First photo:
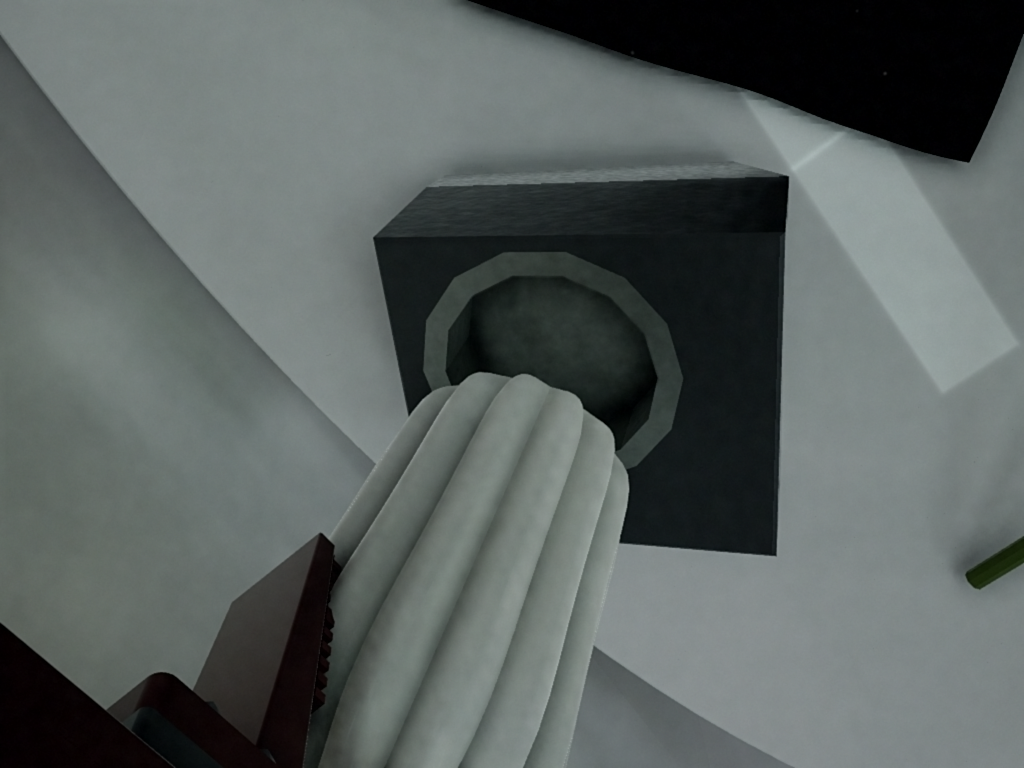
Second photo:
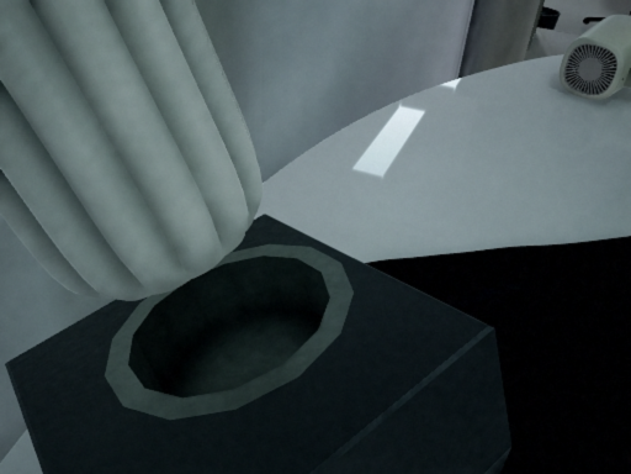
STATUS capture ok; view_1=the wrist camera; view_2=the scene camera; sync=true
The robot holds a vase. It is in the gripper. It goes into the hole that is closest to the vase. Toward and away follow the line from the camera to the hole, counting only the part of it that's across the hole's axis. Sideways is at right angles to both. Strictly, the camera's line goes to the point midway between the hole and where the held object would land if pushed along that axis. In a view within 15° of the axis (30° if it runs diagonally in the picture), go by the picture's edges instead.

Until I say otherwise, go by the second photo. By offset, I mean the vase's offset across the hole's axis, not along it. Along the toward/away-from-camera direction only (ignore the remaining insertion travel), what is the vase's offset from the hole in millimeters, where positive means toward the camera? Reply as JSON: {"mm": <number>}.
{"mm": 1}
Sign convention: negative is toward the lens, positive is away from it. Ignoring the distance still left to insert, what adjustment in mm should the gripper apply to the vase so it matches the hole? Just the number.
1
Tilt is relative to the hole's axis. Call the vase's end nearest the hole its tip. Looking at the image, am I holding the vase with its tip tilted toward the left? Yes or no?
No
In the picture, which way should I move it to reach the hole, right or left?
right
